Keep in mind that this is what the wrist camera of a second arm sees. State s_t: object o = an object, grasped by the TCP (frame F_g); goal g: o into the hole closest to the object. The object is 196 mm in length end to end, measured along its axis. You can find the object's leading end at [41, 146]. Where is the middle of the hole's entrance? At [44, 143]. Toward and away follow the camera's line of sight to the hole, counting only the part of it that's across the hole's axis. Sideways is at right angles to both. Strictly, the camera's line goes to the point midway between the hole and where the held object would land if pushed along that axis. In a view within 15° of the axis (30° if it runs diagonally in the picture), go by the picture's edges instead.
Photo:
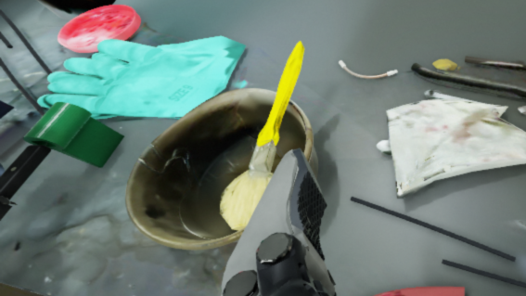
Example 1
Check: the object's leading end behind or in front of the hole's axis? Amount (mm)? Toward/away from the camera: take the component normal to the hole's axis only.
Unclear from this view: somewhere between 8.0 mm in front and 6.0 mm behind. A closer look or another angle would help.
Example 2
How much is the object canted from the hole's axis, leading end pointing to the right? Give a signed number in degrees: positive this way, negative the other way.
0
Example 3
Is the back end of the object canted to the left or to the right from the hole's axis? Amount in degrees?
0°
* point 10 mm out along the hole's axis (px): [36, 152]
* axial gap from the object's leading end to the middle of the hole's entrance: 3.0 mm
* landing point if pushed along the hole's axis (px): [43, 143]
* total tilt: 1°
